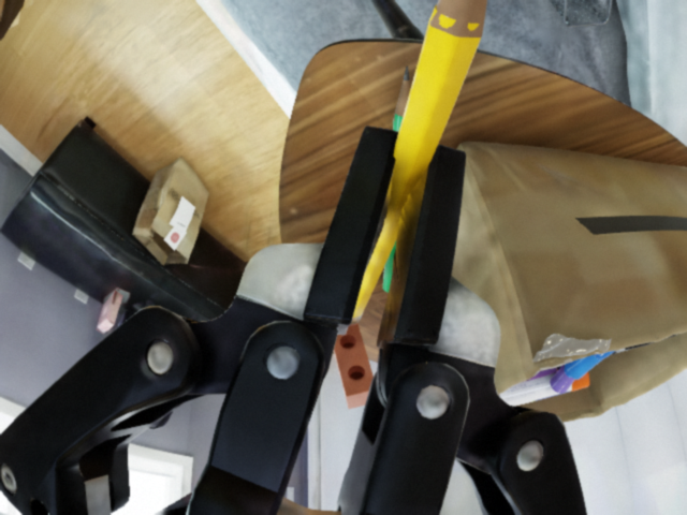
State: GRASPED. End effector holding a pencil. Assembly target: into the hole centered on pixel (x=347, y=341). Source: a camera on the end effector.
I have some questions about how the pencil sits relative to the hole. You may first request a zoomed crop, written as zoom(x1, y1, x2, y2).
zoom(290, 280, 400, 390)
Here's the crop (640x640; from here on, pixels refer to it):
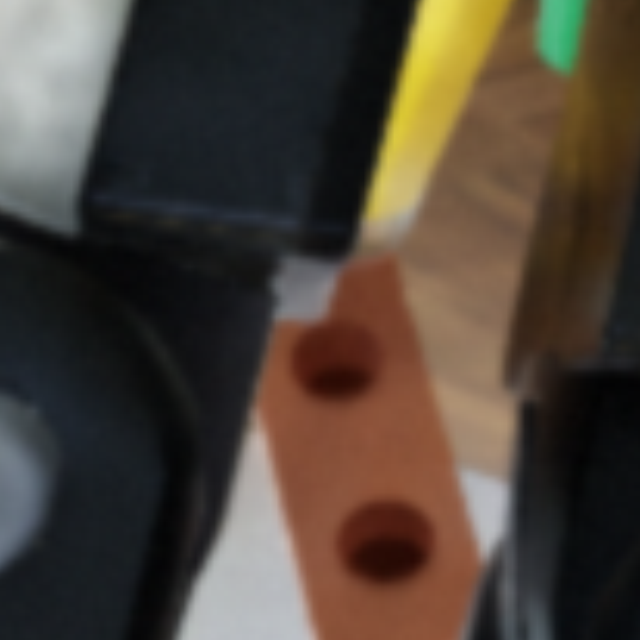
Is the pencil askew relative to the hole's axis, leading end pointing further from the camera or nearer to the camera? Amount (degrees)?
Further, 12 deg
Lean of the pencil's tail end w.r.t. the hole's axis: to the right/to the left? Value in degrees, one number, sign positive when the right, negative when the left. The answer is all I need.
6
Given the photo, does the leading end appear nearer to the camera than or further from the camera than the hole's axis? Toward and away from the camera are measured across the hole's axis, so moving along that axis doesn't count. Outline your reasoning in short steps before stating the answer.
Leading end at (355, 236), hole at (336, 359)
Gap along the axis ≈ 11.3 mm
Pushed straight in, it lands at (358, 290)
Its miss has a component of 67.5 px further from the camera
Scale that way ≈ 10.27 px/mm
Offset = 67.5 / 10.27 = 6.6 mm
Final answer: Further
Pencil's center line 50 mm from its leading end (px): (426, 42)
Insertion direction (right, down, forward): [0.05, 0.58, 0.81]
